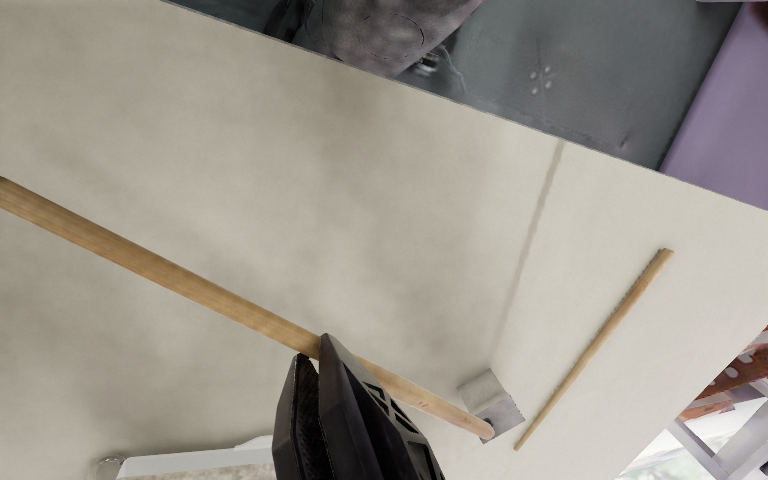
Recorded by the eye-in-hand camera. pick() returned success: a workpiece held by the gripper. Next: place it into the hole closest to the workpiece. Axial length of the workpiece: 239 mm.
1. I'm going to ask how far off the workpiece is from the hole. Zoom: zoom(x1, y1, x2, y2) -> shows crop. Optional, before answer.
zoom(440, 380, 540, 480)
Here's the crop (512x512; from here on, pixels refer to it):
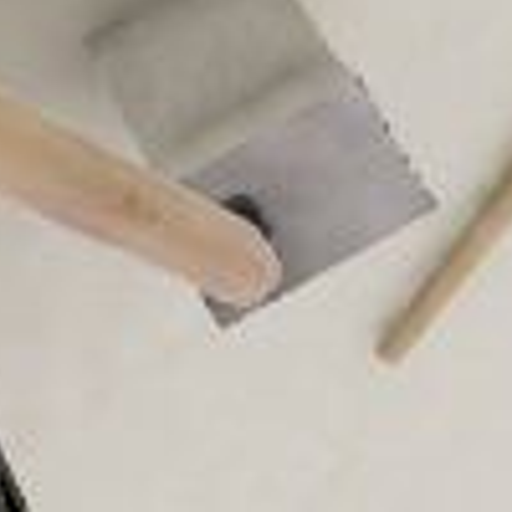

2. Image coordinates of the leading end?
[249, 267]

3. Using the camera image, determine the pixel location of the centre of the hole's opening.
[236, 237]

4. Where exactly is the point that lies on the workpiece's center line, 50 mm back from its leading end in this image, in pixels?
[73, 180]

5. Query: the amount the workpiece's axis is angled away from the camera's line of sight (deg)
21°

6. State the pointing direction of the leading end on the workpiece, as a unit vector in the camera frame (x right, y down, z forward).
[0.54, 0.52, 0.67]

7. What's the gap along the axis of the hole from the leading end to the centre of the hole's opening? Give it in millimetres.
Hard to tell from nearly end-on: about 10 to 39 mm. A look from the side would settle it.

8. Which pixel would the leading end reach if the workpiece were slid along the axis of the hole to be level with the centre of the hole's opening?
[243, 241]

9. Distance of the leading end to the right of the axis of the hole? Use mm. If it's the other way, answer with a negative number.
0.7

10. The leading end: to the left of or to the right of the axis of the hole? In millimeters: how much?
right, 0.7 mm

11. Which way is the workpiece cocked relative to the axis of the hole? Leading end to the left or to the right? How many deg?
right, 21°

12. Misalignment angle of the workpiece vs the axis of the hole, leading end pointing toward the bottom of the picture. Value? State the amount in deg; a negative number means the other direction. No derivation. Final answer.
16

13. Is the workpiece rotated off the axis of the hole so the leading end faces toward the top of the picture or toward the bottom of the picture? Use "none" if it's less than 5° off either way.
down

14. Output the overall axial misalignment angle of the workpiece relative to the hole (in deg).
27°
